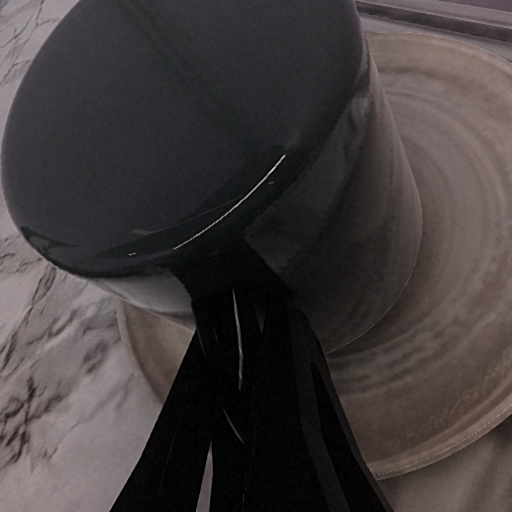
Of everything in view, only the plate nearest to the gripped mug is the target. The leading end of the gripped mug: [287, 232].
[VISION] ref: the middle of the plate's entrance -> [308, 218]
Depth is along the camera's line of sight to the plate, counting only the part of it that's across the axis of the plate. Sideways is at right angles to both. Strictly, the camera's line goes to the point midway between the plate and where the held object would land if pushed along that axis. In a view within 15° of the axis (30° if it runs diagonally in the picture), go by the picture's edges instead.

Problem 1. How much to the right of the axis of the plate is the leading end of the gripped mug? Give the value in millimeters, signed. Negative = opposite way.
-9.7
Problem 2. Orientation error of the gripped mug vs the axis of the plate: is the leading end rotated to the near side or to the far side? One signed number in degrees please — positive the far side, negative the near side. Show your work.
If it were straight, the gripped mug would be seen about 35° from end-on
It's seen about 31° from end-on
Its tail end leans 35 - 31 = 4° to the near side, so its leading end points to the far side
=> 4
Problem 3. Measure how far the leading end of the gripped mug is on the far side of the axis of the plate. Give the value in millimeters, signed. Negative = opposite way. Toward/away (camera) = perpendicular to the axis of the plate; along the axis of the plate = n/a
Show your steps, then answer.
Leading end at [287, 232], plate at [308, 218]
Gap along the axis ≈ 5.7 mm
Pushed straight in, it lands at [292, 239]
Its miss has a component of 6.8 px to the near side
Scale that way ≈ 2.16 px/mm
Offset = 6.8 / 2.16 = 3.1 mm
=> -3.1
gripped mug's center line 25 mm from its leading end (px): [260, 203]
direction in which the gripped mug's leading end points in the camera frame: [0.40, 0.34, 0.85]
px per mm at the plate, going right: 2.6
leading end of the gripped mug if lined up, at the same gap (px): [303, 211]
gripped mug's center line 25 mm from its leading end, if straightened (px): [259, 199]
